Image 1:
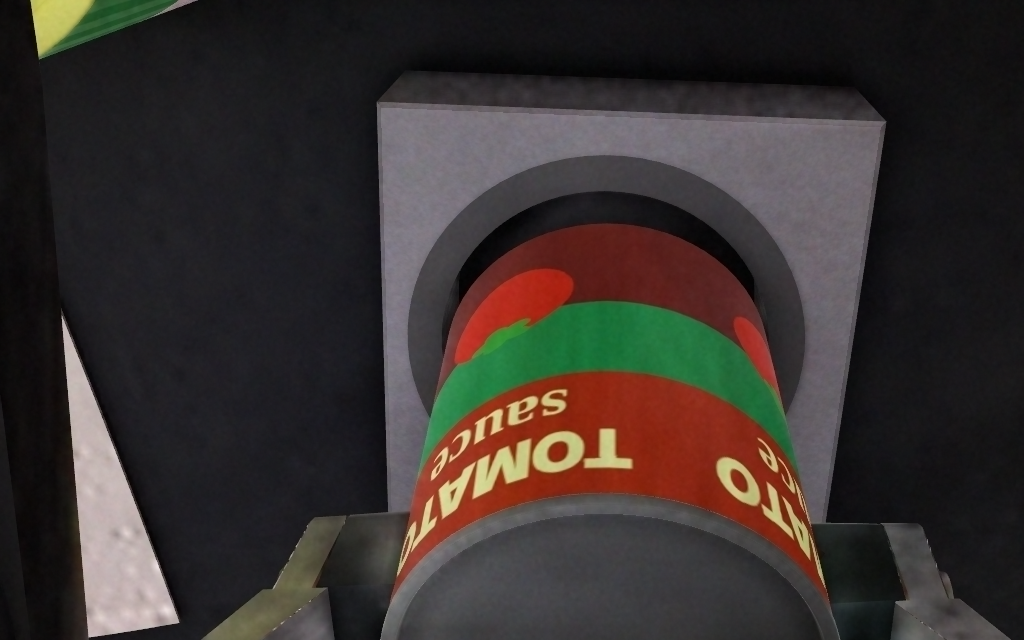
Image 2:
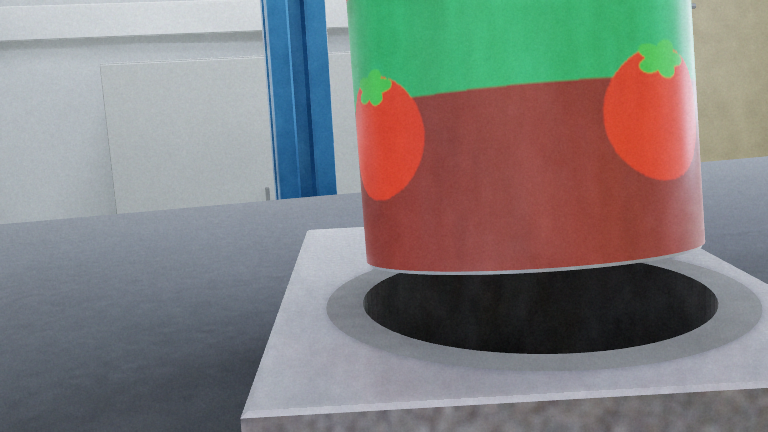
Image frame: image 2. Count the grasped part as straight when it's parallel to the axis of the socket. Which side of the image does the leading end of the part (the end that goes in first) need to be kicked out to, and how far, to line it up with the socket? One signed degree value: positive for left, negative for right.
3°
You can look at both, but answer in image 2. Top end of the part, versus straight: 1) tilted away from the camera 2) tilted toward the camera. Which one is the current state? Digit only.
1
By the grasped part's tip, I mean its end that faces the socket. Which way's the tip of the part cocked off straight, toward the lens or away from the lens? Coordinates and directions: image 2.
Toward
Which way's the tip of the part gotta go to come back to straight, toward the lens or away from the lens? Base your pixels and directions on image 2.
Away
